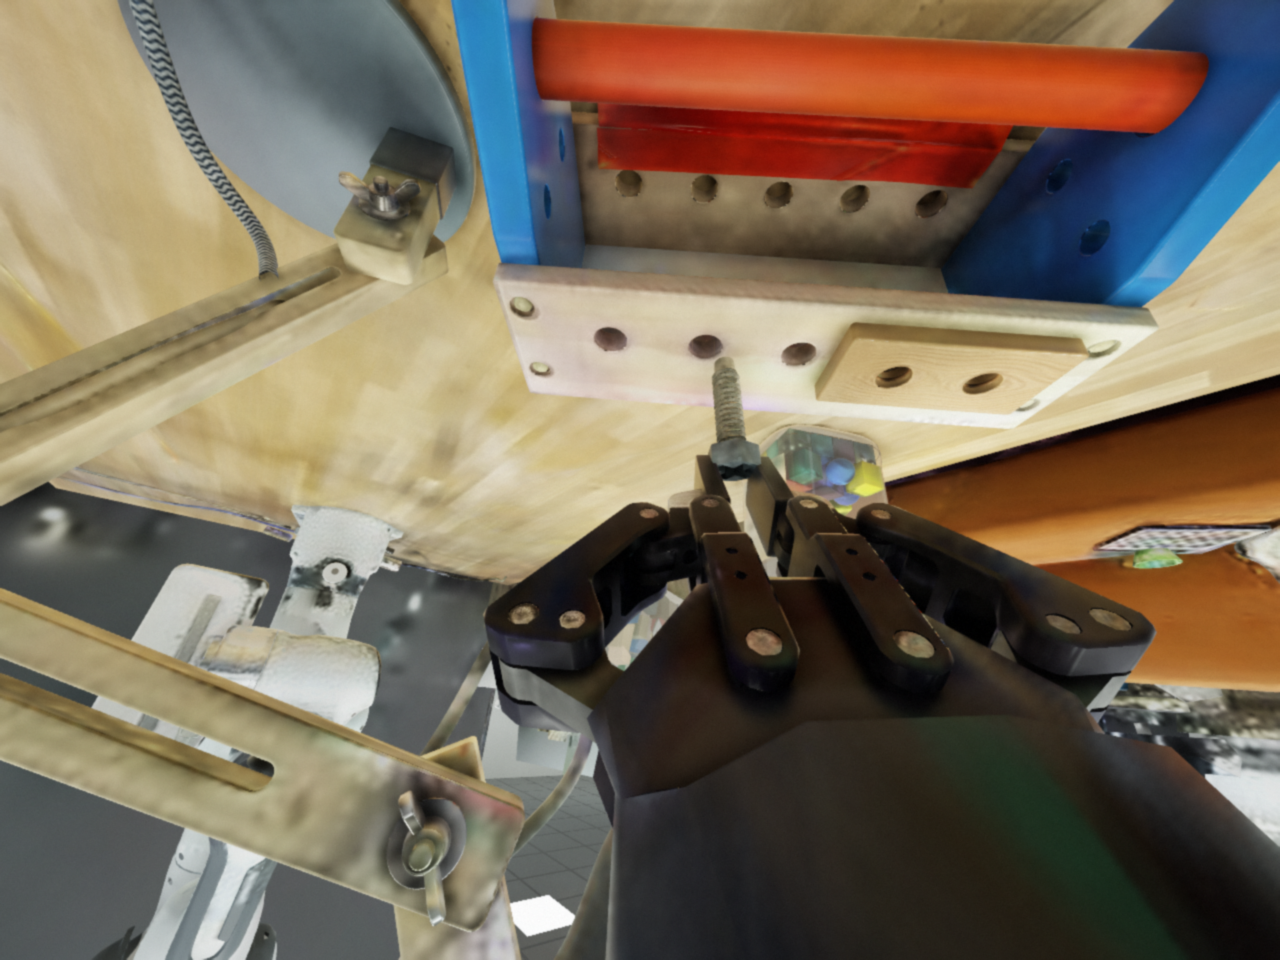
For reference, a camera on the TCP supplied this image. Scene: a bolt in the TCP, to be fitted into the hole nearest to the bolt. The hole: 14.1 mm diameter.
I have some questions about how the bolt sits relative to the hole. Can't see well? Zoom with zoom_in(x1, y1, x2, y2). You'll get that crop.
zoom_in(650, 310, 780, 440)
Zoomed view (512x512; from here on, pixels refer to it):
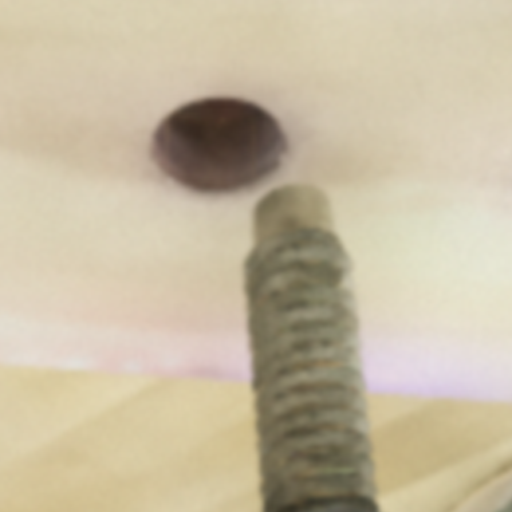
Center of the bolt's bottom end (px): (291, 206)
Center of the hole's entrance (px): (217, 147)
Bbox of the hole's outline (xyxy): [152, 99, 283, 191]
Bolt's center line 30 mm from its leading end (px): (313, 448)
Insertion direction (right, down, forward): [0.08, -0.90, 0.43]
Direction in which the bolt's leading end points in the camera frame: [0.00, -0.92, 0.40]
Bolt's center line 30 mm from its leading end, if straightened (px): (293, 441)
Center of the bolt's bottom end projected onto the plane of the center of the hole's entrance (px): (291, 157)
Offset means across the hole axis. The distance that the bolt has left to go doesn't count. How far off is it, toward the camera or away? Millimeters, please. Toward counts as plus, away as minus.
-2 mm
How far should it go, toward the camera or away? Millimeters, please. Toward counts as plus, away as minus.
+2 mm
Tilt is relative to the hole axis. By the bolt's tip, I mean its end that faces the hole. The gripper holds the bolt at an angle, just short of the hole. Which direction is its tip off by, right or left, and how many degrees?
Left, 4 degrees
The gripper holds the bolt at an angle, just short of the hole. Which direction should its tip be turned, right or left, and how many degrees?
Right, 4 degrees
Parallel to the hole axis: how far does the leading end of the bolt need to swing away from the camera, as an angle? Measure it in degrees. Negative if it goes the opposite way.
3
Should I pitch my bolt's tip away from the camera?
Yes.
